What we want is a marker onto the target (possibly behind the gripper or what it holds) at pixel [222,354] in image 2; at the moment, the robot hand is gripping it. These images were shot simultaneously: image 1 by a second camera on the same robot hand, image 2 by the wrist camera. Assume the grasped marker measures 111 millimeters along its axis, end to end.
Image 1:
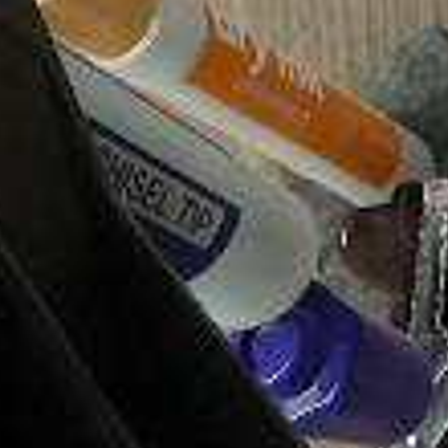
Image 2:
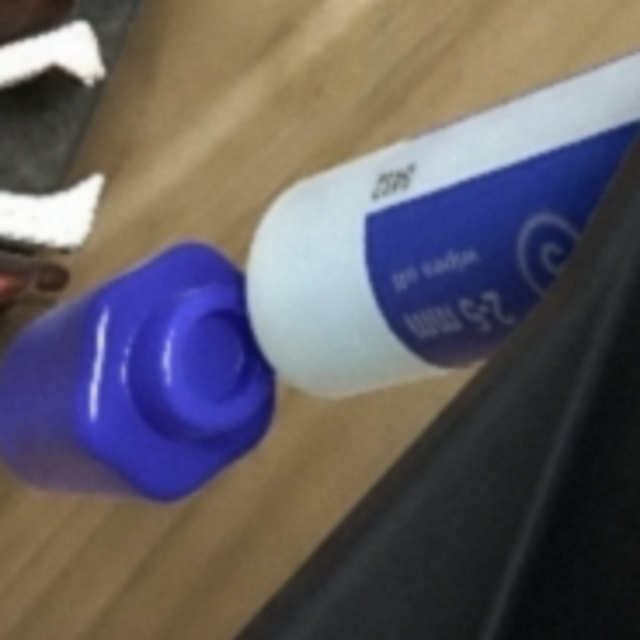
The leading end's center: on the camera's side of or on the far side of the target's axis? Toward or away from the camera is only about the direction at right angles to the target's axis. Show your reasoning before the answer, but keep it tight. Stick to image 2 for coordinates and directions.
Image 2: leading end at (332, 282), target at (222, 354)
Image 1: leading end at (255, 258), target at (262, 343)
Let g be the gap along the axis, d the offset away from image 2's camera, and s the offset downward in image 2
s ≈ -3.0 mm
In image 2 it looks 9.6 mm out along the axis: 0.48 g + 0.88 d + 0.02 s = 9.6
In image 1 it looks 4.3 mm out along the axis: 0.6 g - 0.03 d - 0.8 s = 4.3
Solving: g = 3.6 mm, d = 9.0 mm
Final answer: Far side
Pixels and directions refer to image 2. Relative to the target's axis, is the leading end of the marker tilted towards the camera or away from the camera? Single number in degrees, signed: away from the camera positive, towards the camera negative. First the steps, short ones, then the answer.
If it were straight, the marker would be seen about 33° from end-on
It's seen about 36° from end-on
Its rear end leans 36 - 33 = 3° away from the camera, so its leading end points towards the camera
Final answer: -3
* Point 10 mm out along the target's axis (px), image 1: (213, 324)
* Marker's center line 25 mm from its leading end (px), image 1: (129, 184)
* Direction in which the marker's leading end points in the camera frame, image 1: [0.66, 0.33, 0.67]
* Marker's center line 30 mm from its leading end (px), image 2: (570, 208)
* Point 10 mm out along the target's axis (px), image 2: (285, 337)
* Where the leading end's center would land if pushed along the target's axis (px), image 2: (310, 289)
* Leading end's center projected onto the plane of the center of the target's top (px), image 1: (272, 265)
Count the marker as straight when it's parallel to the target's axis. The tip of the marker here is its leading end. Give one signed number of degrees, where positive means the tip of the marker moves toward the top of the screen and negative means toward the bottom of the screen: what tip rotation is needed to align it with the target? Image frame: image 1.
4
